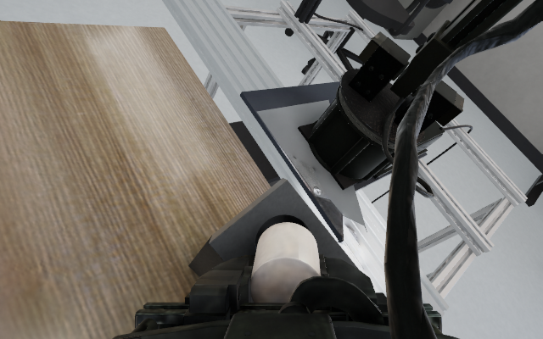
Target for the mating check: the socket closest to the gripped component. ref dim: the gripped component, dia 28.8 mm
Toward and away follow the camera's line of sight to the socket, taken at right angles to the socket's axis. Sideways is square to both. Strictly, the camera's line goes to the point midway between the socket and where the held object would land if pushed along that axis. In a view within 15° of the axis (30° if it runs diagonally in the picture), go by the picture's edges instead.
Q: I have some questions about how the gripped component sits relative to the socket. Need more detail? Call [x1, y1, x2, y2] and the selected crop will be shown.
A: [220, 180, 360, 320]
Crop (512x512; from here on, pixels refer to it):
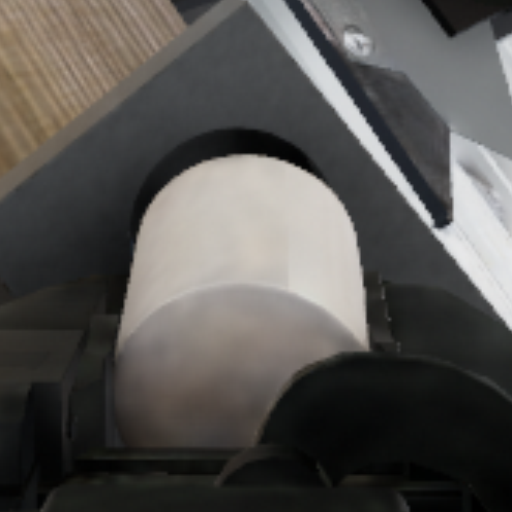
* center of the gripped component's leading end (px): (246, 253)
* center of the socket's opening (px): (235, 232)
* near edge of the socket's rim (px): (191, 138)
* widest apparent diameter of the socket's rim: 211 px
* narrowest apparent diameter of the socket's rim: 205 px
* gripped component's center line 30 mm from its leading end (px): (243, 397)
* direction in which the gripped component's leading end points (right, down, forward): [0.06, -0.28, 0.96]
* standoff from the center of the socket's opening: 13 mm
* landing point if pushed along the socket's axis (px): (234, 227)
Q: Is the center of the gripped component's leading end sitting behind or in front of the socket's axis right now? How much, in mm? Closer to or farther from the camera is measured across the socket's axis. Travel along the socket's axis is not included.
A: in front, 1 mm
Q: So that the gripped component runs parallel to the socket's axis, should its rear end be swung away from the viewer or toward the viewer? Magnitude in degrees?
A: toward, 11°
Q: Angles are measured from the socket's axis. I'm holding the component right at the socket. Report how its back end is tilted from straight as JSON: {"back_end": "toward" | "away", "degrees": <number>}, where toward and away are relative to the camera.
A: {"back_end": "away", "degrees": 11}
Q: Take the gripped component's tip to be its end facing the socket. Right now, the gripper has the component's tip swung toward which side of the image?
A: Right
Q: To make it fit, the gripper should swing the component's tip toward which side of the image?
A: Left
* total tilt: 17°
